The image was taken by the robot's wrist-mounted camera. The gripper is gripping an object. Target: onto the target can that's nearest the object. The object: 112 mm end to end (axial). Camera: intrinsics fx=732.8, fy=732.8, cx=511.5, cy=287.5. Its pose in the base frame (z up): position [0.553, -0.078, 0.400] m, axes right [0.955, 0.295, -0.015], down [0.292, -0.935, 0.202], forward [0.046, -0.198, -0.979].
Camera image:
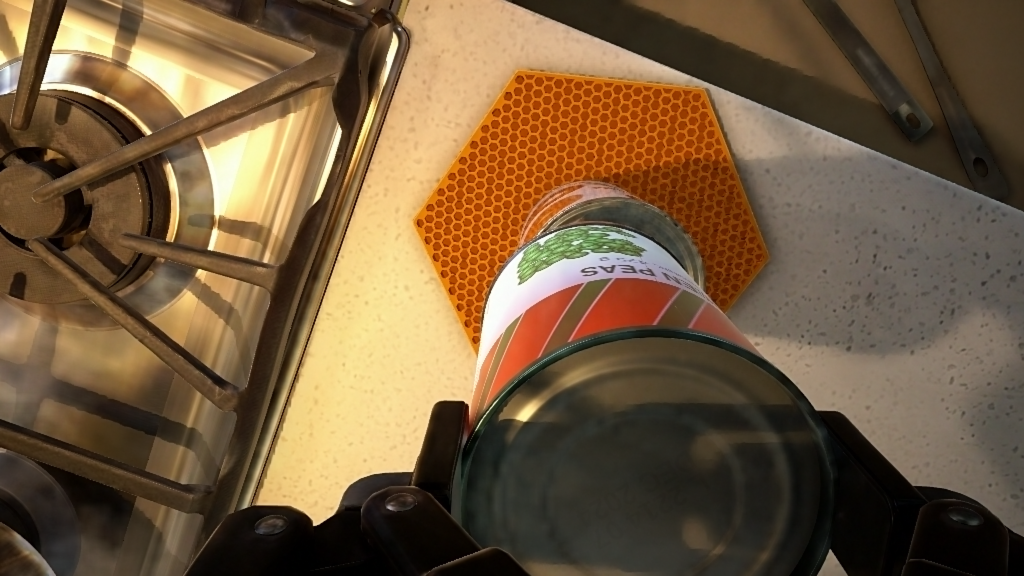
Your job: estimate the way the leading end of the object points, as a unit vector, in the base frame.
[-0.03, 0.06, -1.00]
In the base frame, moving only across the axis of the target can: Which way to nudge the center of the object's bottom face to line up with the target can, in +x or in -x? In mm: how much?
+x, 9.2 mm
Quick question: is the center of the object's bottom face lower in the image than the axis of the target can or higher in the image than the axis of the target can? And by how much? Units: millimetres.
lower, 5.3 mm
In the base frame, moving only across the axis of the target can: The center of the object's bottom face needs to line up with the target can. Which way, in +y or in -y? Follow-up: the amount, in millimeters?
+y, 8.4 mm
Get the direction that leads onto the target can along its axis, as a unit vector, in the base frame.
[0.00, 0.00, -1.00]
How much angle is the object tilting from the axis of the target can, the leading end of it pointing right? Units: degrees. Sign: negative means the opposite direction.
0
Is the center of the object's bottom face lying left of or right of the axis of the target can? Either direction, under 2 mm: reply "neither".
left
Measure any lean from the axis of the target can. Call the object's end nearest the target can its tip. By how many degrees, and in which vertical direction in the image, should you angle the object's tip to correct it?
4° down
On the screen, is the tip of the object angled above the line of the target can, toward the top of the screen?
Yes
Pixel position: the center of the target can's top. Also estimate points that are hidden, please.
(611, 291)
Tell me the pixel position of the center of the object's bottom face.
(590, 329)
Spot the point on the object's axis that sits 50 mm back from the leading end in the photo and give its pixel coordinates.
(607, 387)
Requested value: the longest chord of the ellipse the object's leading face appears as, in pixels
221 px
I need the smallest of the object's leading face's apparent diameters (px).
207 px
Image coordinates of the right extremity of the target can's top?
(706, 292)
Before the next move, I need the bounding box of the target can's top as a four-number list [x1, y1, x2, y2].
[516, 196, 705, 382]
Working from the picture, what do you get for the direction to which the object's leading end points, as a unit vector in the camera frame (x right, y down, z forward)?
[0.01, -0.26, 0.96]
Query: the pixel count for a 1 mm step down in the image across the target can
2.5
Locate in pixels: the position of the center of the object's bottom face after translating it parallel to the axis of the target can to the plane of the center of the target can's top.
(582, 305)
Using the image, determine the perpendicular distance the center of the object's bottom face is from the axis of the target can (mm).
12.5 mm
